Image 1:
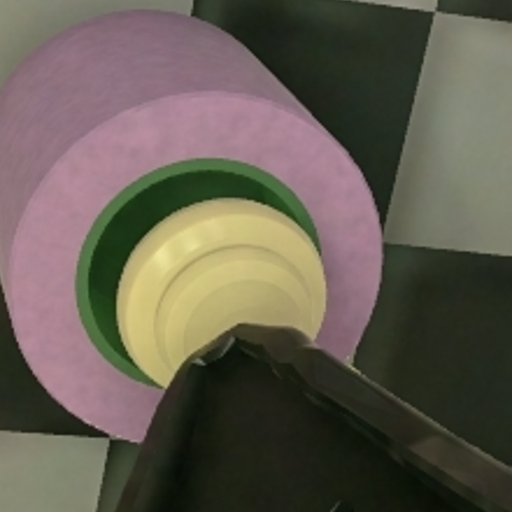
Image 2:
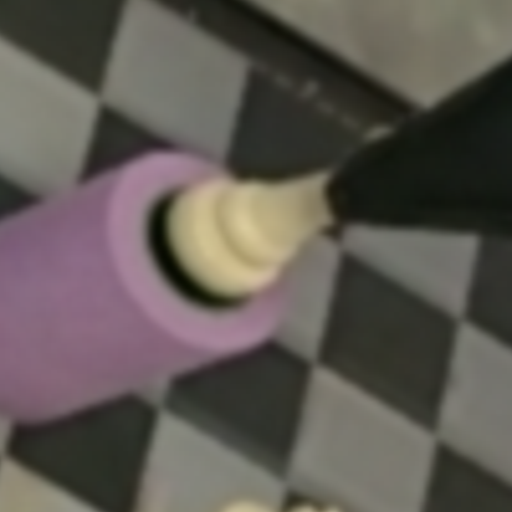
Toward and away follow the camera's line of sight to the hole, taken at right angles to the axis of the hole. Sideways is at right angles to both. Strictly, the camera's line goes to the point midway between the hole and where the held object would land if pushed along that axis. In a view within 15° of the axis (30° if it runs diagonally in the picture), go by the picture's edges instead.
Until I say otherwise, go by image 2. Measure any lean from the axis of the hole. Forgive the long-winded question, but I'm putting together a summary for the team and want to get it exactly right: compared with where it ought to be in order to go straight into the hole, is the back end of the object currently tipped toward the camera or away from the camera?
Away

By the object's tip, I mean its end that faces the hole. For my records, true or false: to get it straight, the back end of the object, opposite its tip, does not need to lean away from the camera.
True

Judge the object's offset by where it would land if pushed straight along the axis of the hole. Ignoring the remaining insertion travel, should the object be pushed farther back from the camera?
No.

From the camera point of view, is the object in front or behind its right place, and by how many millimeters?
Behind, 2.4 mm
